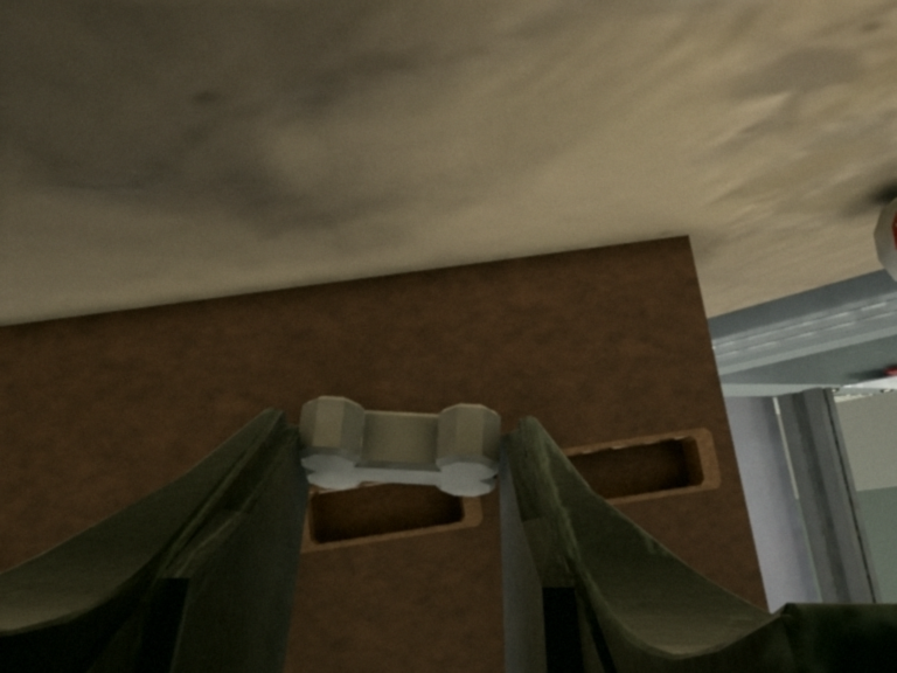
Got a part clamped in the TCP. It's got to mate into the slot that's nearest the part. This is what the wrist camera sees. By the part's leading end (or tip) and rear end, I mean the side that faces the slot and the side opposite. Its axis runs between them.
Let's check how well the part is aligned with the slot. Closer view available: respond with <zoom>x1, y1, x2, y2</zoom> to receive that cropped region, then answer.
<zoom>210, 353, 530, 673</zoom>
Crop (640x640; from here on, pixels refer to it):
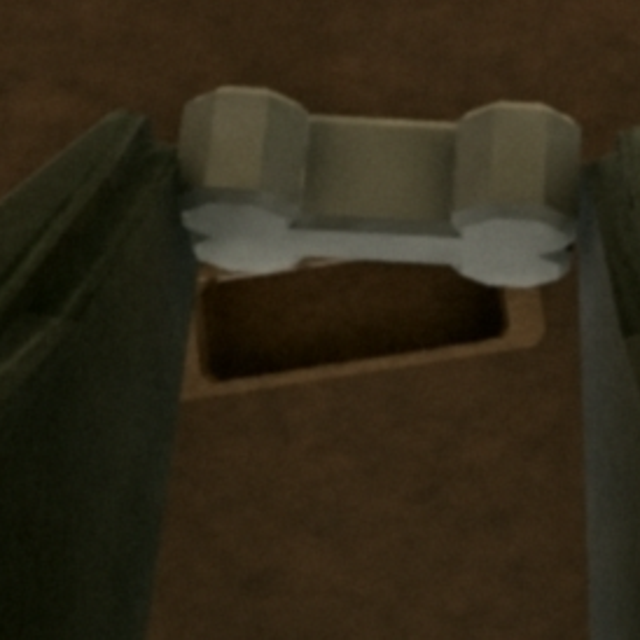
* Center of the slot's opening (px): x=350, y=309
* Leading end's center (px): x=383, y=227
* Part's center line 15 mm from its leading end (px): x=378, y=158
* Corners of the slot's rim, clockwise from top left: x=189, y=281, x=496, y=234, x=511, y=337, x=201, y=385
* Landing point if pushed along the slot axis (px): x=384, y=247
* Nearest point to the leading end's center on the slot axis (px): x=341, y=303
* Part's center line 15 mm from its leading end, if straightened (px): x=382, y=216
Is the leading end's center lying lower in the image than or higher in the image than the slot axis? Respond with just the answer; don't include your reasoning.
Higher
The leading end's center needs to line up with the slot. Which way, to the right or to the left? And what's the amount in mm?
Left, 3.5 mm
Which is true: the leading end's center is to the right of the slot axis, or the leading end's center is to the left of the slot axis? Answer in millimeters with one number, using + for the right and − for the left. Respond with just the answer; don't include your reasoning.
+3.5
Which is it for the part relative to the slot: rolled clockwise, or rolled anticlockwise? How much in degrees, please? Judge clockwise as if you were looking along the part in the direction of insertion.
Clockwise, 12°
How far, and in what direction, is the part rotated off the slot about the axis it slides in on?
12 degrees clockwise
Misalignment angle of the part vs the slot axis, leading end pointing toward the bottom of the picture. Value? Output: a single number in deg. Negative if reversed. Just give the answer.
+18
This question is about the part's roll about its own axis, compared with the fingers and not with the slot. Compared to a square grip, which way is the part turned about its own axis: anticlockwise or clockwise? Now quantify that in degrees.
Clockwise, 2°
